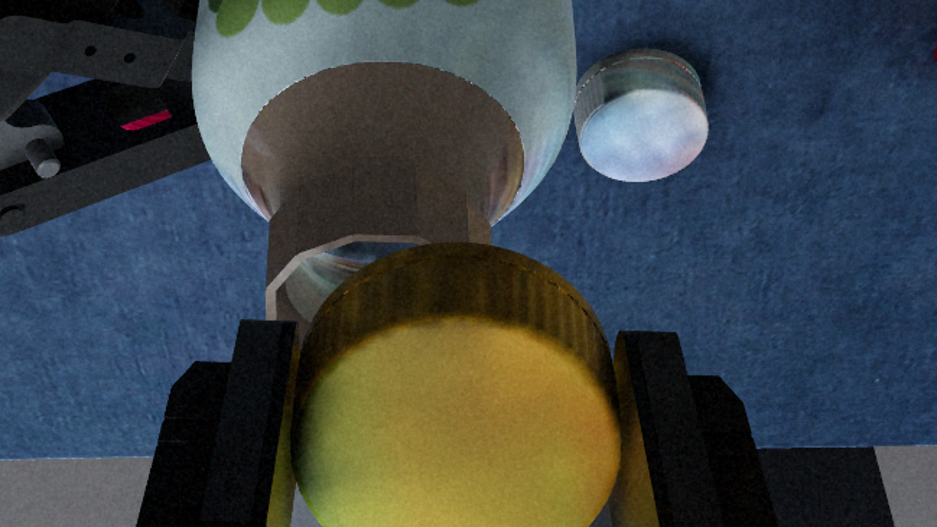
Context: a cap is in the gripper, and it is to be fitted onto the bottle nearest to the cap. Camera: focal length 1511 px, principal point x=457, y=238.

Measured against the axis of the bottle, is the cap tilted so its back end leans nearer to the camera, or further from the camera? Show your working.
If it were straight, the cap would be seen about 53° from end-on
It's seen about 33° from end-on
Its back end leans 53 - 33 = 20° nearer to the camera, so its leading end points further from the camera
Final answer: nearer
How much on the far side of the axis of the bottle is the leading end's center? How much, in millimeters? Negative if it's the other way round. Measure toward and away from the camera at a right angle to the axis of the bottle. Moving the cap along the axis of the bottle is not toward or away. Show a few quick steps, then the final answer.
Leading end at x=455, y=377, bottle at x=380, y=311
Gap along the axis ≈ 25.1 mm
Pushed straight on, it lands at x=448, y=229
Its miss has a component of 80.4 px nearer to the camera
Scale that way ≈ 4.66 px/mm
Offset = 80.4 / 4.66 = 17.3 mm
Final answer: -17.3
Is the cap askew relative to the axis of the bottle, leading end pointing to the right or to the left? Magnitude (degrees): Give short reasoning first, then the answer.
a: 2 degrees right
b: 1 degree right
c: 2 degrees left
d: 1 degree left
Leading end at x=455, y=377
10 mm back along its center line: x=455, y=423
If it were straight, that would be at x=458, y=444
The difference has a component of 2.6 px to the left
At about 8.33 px/mm, that's 2.6 / 8.33 = 0.3 mm
Its back end leans asin(0.3 / 10) = 2° that way, so its leading end points to the right
Final answer: a
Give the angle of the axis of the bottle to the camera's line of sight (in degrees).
51 degrees
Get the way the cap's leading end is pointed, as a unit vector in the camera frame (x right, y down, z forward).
[-0.01, -0.47, 0.88]
